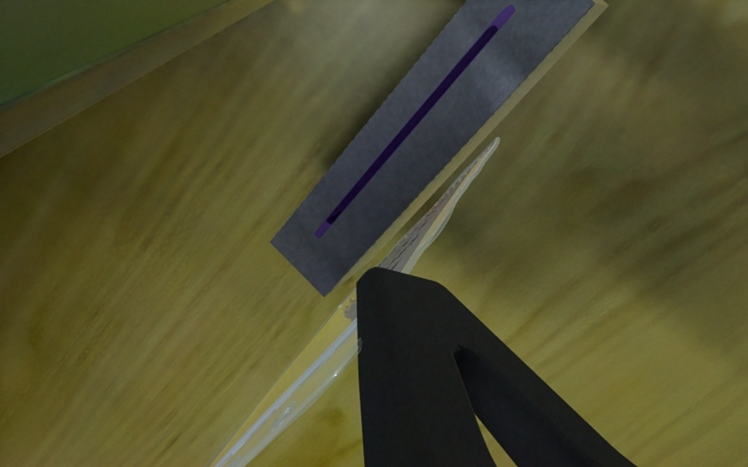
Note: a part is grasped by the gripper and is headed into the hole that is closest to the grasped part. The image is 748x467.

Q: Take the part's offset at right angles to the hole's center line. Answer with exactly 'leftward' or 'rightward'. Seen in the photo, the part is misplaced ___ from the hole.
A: rightward
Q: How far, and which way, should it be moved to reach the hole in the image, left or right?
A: 4.4 mm left
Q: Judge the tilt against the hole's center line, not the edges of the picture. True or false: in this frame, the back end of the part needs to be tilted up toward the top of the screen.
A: True
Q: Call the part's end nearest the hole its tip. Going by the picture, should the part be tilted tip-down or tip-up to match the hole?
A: tip-down
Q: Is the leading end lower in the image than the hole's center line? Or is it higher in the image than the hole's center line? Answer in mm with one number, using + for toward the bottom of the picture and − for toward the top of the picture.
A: +26.9
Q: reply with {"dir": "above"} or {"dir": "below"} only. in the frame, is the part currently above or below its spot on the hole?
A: {"dir": "below"}
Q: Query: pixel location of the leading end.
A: (412, 229)
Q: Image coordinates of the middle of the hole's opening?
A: (404, 132)
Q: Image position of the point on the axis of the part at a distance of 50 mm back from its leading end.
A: (353, 304)
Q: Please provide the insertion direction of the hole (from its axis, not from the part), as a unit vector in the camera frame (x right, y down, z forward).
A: [0.38, -0.27, 0.89]
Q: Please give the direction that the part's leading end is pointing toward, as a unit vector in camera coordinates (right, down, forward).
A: [0.31, -0.34, 0.89]
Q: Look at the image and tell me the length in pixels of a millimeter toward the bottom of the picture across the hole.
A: 3.5
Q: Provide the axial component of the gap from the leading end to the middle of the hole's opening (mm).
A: 4.5 mm
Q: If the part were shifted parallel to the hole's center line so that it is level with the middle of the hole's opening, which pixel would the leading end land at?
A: (417, 225)
